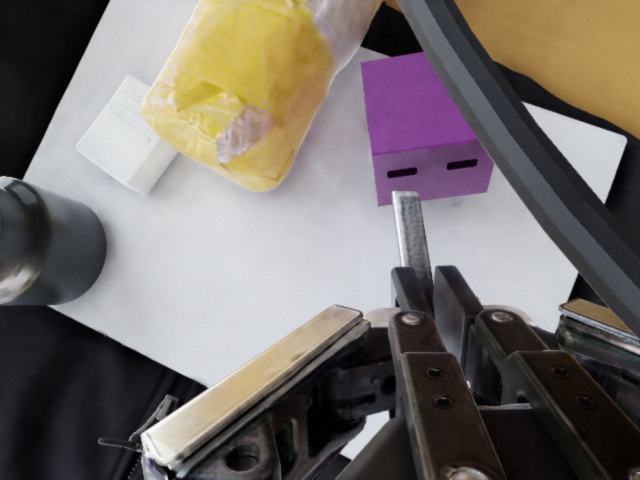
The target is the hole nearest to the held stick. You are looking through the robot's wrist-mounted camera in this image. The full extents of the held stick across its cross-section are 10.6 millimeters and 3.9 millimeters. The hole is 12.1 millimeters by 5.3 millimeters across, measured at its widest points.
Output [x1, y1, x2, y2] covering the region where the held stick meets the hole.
[330, 150, 470, 290]
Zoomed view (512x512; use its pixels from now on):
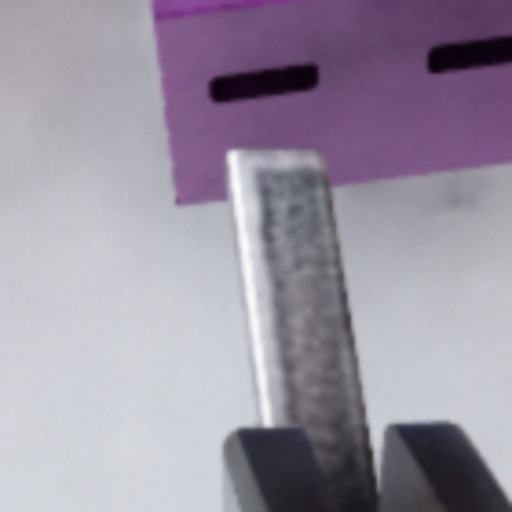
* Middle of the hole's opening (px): (263, 83)
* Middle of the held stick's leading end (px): (273, 154)
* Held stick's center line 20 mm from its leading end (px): (297, 319)
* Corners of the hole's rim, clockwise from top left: (208, 77), (318, 62), (318, 89), (210, 104)
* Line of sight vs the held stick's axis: 58°
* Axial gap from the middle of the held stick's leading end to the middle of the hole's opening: 10.7 mm
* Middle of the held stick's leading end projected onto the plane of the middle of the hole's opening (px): (260, 73)
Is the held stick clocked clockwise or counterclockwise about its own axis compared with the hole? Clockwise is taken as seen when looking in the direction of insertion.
Clockwise
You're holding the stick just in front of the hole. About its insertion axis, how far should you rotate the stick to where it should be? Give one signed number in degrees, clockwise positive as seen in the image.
-13°
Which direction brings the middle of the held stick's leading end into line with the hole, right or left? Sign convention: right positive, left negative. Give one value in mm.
0.2
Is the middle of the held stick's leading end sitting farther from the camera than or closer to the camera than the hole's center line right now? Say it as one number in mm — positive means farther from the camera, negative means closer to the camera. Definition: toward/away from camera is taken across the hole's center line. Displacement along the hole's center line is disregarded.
-2.1
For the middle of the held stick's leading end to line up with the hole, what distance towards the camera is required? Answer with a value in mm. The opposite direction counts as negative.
-2.1
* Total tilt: 1°
